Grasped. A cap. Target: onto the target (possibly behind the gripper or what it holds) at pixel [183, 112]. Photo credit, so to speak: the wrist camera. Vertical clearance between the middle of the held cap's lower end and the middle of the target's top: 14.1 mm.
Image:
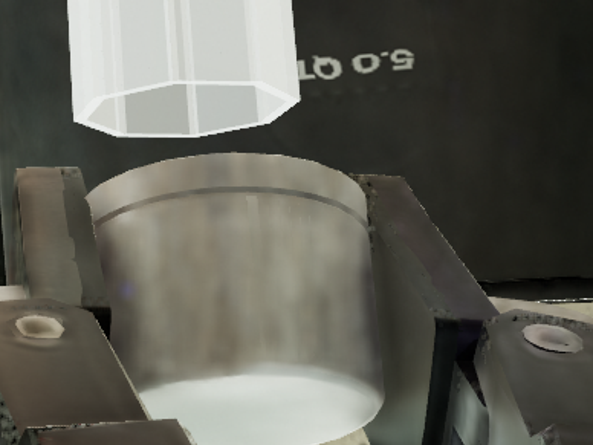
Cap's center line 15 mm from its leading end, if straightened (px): (228, 349)
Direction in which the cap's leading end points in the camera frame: [0.00, -0.88, 0.48]
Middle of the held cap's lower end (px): (217, 212)
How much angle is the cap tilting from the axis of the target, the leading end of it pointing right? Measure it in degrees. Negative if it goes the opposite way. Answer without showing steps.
0
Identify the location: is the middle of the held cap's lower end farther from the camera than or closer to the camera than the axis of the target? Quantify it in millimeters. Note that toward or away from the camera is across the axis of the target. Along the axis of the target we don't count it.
8.2 mm closer
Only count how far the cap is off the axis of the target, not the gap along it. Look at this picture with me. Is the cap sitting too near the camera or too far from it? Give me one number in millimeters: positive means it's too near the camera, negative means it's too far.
+8.2 mm
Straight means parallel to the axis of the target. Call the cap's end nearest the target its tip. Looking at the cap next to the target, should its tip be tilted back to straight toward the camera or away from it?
Its tip should be tilted back toward the camera.
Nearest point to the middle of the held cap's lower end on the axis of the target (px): (192, 228)
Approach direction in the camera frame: [-0.04, -0.96, 0.26]
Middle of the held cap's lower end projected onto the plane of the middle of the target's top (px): (207, 90)
